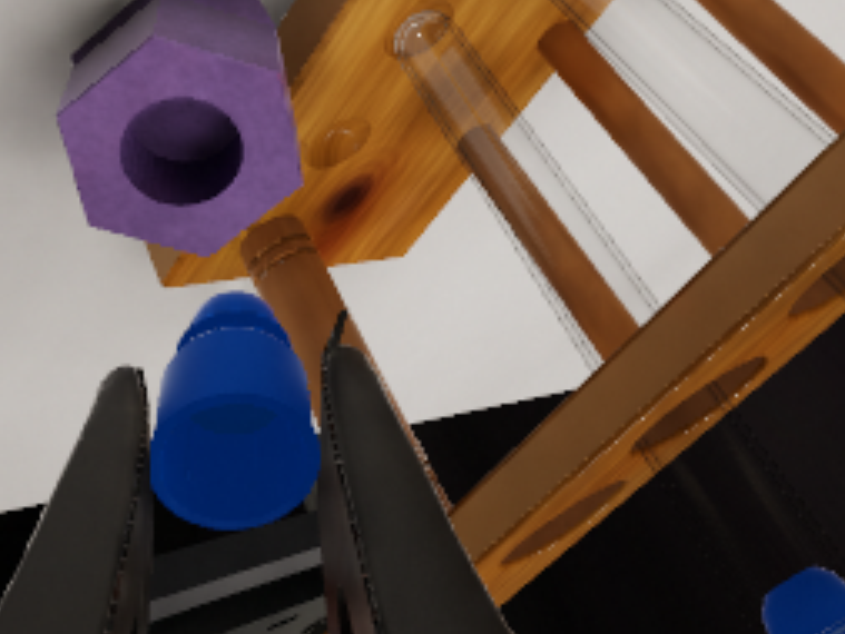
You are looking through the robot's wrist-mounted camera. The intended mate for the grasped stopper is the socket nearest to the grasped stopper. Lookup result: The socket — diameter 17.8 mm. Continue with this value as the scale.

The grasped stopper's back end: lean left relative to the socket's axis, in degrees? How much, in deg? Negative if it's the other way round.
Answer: -0.2

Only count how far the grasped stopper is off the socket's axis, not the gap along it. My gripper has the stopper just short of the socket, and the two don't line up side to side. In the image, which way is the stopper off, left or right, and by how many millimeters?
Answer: Right, 8 mm

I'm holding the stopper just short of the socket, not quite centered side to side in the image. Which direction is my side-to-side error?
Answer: Rightward.

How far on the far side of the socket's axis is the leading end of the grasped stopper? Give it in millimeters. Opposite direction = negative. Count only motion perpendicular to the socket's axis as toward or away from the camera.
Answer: +2
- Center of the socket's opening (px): (181, 152)
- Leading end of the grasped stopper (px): (234, 317)
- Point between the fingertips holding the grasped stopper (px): (235, 395)
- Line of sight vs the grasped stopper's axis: 39.6°
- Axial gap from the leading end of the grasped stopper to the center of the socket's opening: 31 mm
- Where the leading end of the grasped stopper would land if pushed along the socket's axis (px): (235, 167)
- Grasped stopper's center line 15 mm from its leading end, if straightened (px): (233, 422)
